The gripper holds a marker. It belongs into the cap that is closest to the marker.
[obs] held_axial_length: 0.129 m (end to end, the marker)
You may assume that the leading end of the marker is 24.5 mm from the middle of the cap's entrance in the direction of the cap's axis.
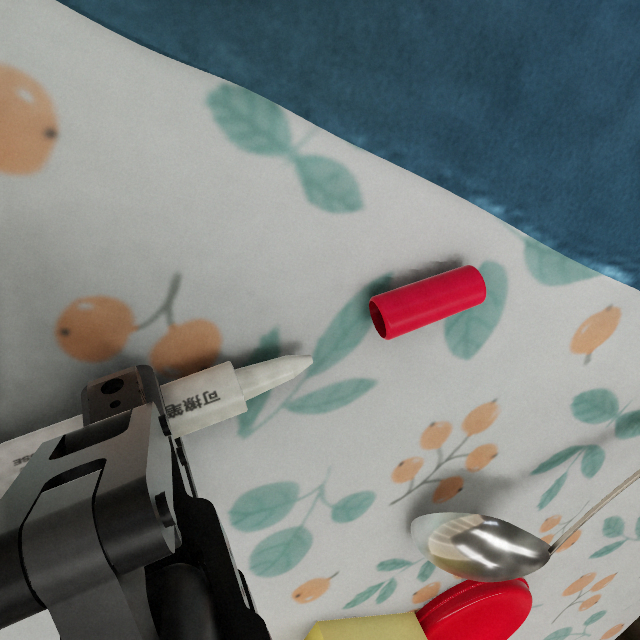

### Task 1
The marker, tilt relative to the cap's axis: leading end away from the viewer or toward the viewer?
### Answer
Away

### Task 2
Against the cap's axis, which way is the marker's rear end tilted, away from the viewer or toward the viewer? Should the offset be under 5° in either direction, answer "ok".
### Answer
ok

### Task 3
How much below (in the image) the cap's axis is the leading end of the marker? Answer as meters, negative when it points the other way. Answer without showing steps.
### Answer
0.0047

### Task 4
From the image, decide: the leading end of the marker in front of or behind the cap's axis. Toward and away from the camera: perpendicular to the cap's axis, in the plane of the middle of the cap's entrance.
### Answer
Behind

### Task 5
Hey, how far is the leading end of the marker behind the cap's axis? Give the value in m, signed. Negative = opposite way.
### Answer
0.0067
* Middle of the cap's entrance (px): (377, 319)
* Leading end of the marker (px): (311, 358)
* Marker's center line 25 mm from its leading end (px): (241, 384)
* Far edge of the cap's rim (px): (372, 321)
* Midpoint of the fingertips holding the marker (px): (135, 421)
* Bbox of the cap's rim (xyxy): [369, 300, 386, 338]
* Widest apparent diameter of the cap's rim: 39 px
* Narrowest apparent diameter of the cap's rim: 11 px
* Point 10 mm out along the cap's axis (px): (350, 329)
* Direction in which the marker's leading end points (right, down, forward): [0.92, -0.33, 0.22]
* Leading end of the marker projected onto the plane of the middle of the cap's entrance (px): (377, 334)
